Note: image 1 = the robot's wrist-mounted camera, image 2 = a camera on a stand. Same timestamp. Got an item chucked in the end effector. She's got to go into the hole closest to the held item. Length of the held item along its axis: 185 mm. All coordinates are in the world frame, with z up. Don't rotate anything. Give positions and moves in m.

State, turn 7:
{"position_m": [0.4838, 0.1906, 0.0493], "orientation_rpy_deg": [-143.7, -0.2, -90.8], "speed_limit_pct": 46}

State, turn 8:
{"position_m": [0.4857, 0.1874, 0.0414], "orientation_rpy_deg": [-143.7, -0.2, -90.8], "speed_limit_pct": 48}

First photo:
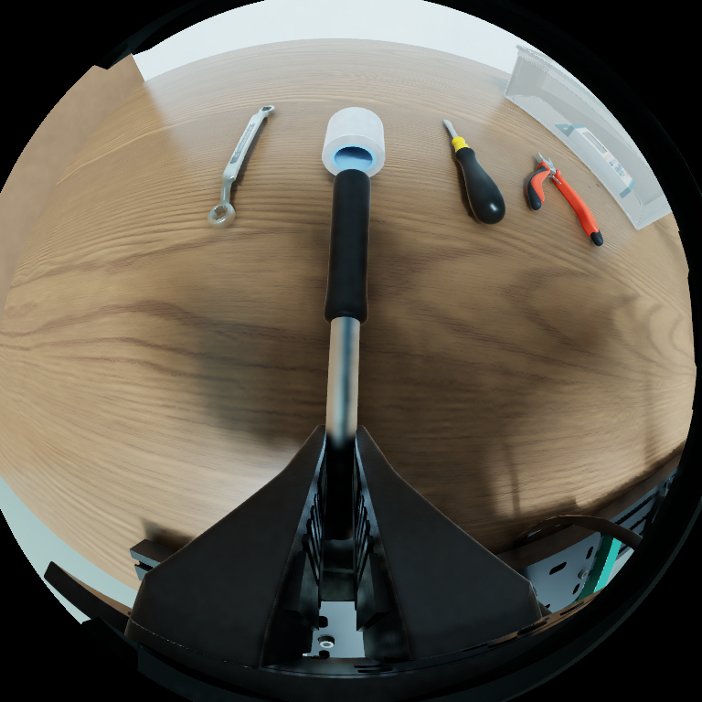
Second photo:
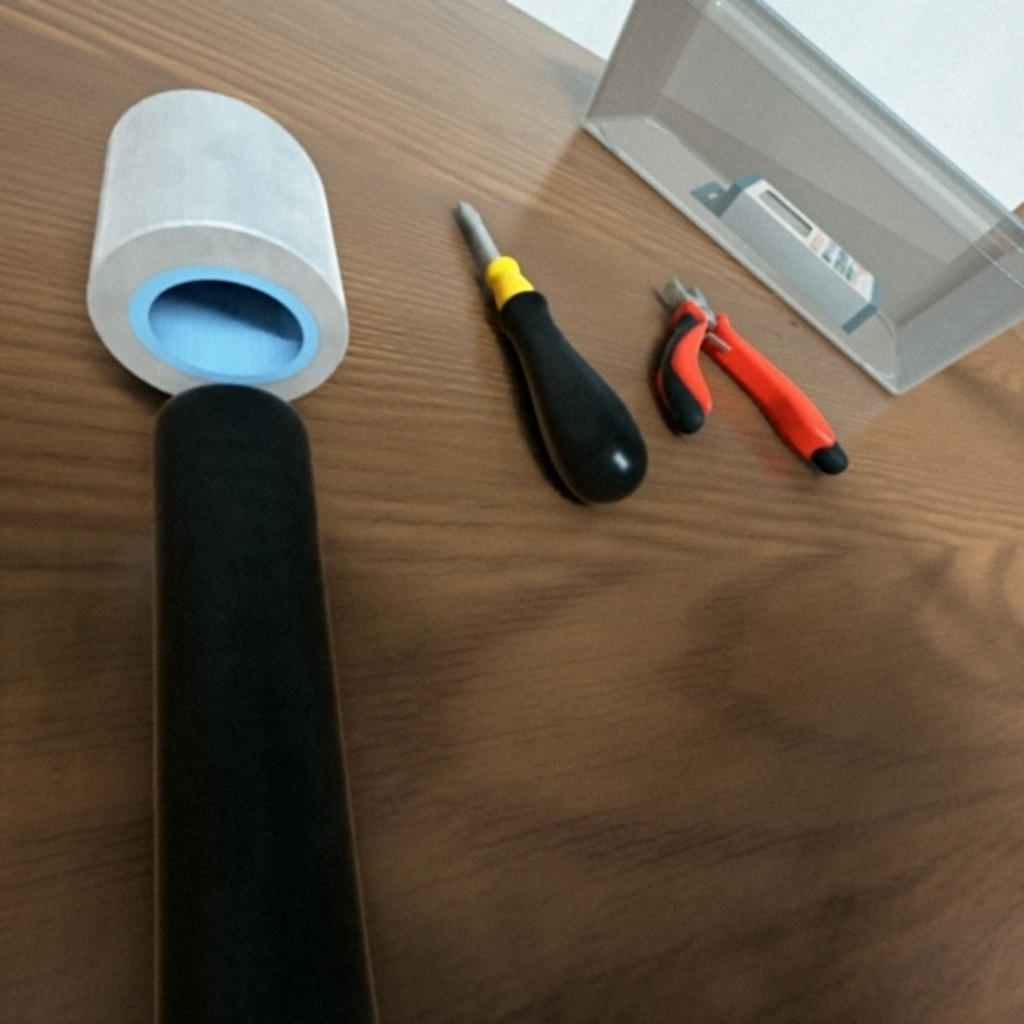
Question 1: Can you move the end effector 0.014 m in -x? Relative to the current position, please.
[-0.0140, 0.0000, 0.0000]
